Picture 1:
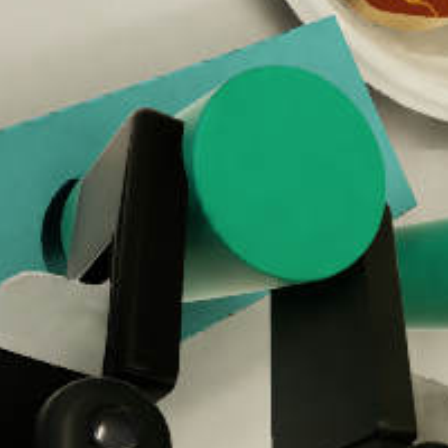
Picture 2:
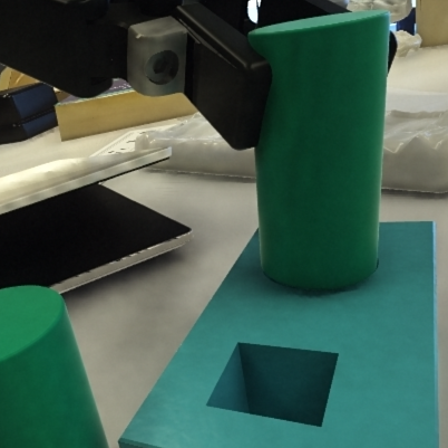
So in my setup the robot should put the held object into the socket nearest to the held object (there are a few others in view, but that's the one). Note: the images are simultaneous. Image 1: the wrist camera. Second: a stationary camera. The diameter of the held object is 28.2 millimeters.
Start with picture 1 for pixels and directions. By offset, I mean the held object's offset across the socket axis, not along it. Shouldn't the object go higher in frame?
No
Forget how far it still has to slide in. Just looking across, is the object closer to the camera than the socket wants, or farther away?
farther away
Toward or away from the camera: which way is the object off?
Away from the camera
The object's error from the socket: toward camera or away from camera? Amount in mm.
Away from camera, 3.0 mm.
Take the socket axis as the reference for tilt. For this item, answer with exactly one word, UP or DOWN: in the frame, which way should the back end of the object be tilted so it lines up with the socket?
DOWN
